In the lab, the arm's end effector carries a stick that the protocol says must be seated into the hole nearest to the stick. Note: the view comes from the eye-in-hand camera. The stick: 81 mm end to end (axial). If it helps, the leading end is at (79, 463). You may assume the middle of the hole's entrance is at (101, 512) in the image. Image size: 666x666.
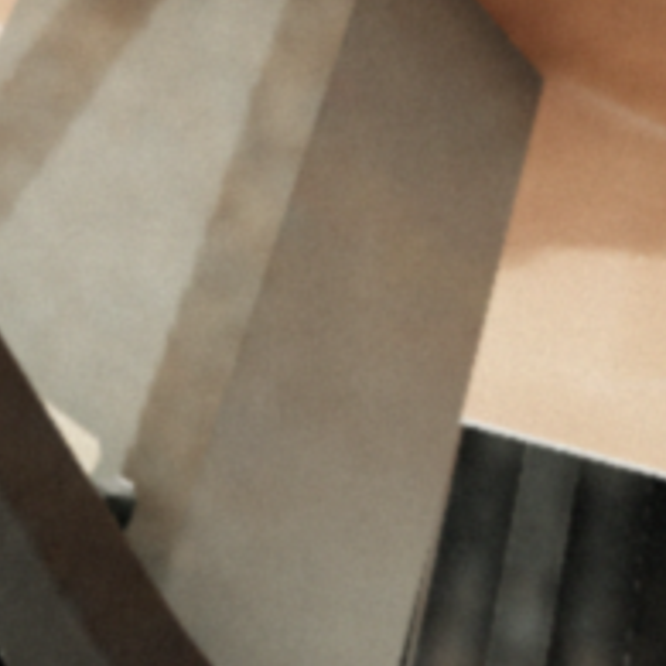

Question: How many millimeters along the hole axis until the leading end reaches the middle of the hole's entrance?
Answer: 5 mm
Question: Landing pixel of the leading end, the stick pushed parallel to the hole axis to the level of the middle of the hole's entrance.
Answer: (118, 490)
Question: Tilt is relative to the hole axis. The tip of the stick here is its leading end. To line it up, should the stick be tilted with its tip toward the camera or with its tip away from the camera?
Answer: Tilt it 11° with its tip away from the camera.
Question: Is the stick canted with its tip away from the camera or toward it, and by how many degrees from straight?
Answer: Tip toward the camera, 11°
